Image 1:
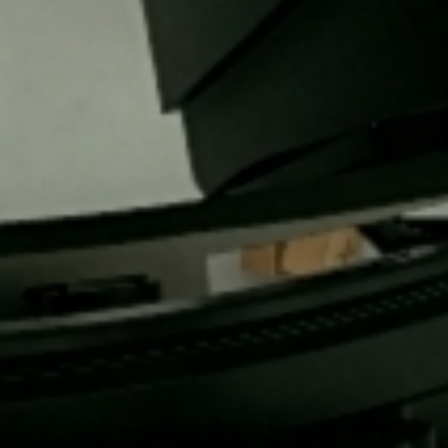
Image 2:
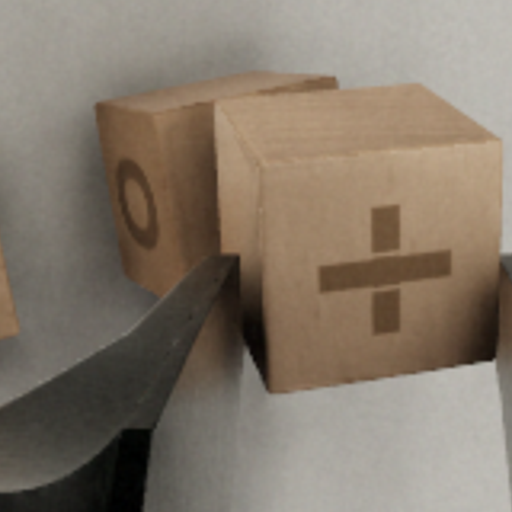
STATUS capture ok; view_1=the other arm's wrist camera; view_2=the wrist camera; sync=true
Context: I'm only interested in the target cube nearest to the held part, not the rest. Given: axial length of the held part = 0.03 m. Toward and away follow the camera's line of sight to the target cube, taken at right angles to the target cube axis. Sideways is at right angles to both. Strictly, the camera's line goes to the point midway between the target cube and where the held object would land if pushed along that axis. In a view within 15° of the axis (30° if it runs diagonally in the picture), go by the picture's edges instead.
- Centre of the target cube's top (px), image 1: [294, 245]
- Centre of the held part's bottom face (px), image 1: [304, 238]
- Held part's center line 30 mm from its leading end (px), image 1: [345, 253]
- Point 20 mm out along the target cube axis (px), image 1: [317, 247]
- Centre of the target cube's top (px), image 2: [265, 193]
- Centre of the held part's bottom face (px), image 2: [322, 191]
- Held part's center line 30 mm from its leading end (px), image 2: [386, 270]
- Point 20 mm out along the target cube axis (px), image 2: [330, 211]
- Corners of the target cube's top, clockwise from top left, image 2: [152, 112], [339, 73], [367, 266], [188, 318]
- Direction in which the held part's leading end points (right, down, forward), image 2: [-0.30, -0.25, 0.92]
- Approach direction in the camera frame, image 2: [-0.51, -0.06, 0.86]
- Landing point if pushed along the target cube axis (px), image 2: [293, 184]
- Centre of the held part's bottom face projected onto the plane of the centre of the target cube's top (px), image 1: [293, 236]
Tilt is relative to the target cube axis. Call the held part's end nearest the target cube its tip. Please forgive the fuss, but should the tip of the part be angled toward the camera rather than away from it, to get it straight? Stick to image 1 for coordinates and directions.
No
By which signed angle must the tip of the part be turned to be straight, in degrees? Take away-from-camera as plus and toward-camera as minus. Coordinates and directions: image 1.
+13°
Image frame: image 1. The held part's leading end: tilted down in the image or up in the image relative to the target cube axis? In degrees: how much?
Up, 12°
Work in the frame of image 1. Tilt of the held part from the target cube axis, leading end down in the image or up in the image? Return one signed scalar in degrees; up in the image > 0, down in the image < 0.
12
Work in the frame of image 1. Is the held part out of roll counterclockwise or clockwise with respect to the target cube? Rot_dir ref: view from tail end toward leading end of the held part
Clockwise
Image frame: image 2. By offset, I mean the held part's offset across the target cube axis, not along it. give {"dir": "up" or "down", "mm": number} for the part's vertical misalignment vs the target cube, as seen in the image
{"dir": "up", "mm": 2.4}
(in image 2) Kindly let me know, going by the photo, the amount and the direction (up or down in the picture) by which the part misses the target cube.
Up, 2.4 mm
